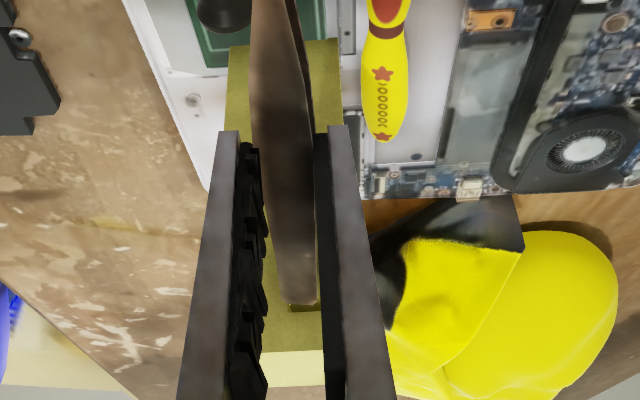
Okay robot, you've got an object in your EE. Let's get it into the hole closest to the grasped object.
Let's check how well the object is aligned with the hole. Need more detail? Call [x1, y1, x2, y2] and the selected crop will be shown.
[250, 220, 350, 320]
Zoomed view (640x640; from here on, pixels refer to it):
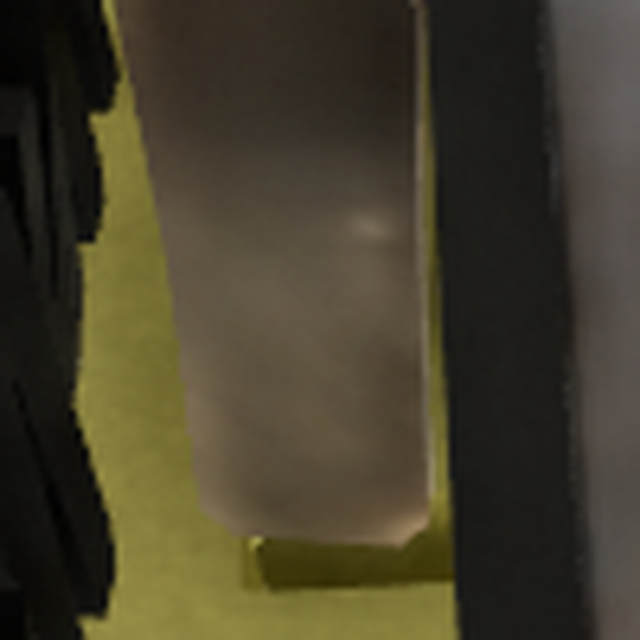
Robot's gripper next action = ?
Swing the object's tail end 4 degrees to the left and 6 degrees nearer to the camera, pivoting on its leading end. Twist it 7 degrees anticlockwise, as seen from its tail end. Move the object 2 mm to the right and 1 mm nearer to the camera. Then push it straight in.
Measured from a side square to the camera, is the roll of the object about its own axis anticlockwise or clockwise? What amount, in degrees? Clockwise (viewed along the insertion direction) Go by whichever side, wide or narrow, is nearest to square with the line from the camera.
11 degrees clockwise
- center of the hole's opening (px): (371, 541)
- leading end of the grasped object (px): (318, 519)
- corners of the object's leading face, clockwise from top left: (218, 488), (424, 503), (419, 549), (211, 534)
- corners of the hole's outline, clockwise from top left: (240, 501), (500, 488), (504, 580), (240, 594)
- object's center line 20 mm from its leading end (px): (295, 275)
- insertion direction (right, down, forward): [0.06, 0.52, 0.85]
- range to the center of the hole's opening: 16.3 cm
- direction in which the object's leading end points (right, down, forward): [0.02, 0.62, 0.79]
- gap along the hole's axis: 1 mm
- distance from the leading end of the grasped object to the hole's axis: 2 mm
